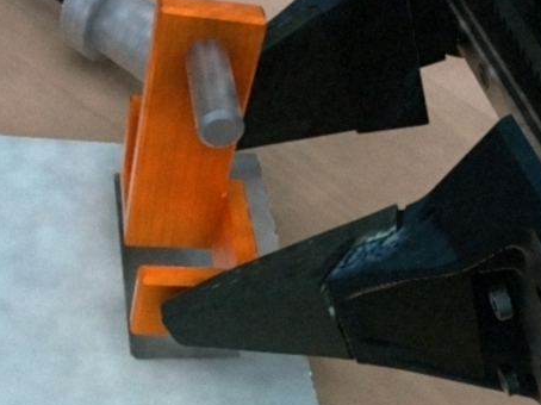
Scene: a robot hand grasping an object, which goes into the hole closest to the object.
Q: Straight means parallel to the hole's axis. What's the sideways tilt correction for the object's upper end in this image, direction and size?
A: Right, 3°
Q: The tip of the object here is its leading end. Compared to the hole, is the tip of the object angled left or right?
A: Right.
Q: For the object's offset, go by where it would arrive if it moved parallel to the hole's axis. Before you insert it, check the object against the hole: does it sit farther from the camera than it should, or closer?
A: Closer
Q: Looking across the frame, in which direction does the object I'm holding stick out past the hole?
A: To the left.
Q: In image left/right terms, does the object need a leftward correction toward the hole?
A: No
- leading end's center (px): (178, 249)
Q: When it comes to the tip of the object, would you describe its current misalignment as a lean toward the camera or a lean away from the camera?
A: Toward
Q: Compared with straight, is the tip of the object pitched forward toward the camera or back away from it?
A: The tip is pitched forward toward the camera.
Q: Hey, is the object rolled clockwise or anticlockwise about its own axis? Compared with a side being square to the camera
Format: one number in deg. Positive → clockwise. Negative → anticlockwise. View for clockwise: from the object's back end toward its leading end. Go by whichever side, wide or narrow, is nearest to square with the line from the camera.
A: -14
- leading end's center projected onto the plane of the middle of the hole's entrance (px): (174, 262)
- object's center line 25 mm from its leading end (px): (196, 168)
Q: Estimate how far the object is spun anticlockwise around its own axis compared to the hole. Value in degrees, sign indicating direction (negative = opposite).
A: -2
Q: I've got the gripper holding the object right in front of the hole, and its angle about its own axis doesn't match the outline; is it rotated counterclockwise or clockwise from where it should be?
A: It's rotated 2° clockwise from where it should be.
